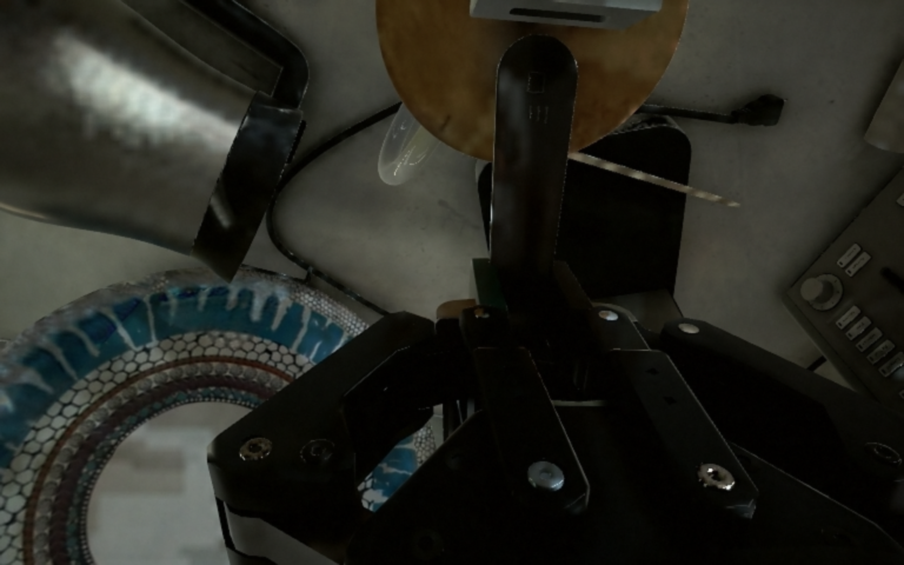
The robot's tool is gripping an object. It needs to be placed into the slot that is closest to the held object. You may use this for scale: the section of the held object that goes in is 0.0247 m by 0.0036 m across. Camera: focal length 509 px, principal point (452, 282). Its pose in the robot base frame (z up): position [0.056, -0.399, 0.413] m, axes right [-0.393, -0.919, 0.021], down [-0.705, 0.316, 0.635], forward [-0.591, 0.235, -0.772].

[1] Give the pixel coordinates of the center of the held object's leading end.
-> (541, 35)
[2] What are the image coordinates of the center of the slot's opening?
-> (559, 15)
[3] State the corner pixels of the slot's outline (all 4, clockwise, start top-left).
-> (512, 7), (613, 16), (603, 22), (507, 14)
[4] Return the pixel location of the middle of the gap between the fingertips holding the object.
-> (514, 286)
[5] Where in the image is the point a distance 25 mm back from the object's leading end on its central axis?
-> (533, 122)
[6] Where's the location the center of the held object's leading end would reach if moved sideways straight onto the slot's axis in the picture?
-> (556, 37)
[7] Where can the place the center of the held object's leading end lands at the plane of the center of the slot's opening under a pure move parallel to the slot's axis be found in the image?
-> (543, 12)
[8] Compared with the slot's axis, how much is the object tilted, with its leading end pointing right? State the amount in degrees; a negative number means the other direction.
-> -1
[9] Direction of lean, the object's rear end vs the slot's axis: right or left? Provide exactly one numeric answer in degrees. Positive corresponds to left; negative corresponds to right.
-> -1
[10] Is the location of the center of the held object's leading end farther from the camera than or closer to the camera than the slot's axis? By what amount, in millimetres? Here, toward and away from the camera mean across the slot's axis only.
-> 2.3 mm closer
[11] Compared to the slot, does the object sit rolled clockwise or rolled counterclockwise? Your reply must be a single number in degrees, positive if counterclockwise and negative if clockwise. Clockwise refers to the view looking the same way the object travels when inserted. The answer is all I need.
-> 0
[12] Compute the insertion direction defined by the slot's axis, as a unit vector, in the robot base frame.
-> [0.81, -0.43, -0.40]
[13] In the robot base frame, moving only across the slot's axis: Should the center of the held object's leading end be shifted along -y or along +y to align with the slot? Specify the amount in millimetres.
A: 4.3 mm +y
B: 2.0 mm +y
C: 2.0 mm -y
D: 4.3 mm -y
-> D
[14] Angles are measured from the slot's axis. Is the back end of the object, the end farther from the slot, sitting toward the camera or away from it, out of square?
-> Toward the camera
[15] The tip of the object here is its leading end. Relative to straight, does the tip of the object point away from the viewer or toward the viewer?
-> away
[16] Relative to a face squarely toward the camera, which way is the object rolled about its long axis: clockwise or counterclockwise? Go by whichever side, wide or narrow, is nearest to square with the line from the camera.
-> clockwise
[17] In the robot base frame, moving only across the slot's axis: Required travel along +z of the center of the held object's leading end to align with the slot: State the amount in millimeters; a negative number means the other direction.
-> -1.1
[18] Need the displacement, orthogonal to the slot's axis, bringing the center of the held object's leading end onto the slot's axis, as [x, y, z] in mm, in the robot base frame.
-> [-2.8, -4.3, -1.1]
